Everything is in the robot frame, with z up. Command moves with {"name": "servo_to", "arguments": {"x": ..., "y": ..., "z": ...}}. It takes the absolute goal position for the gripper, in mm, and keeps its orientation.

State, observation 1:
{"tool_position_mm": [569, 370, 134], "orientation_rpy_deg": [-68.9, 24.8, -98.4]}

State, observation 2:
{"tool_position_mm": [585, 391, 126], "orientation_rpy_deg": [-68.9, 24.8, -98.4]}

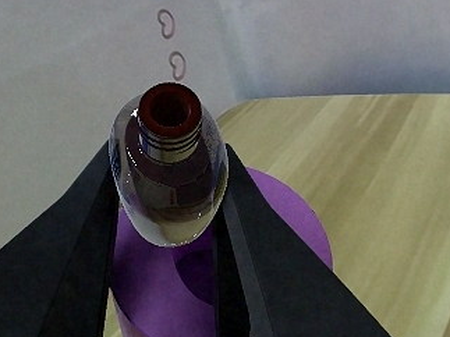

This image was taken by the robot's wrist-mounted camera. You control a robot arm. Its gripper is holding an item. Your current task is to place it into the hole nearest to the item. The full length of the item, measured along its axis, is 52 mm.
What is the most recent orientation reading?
[-68.9, 24.8, -98.4]
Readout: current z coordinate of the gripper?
126
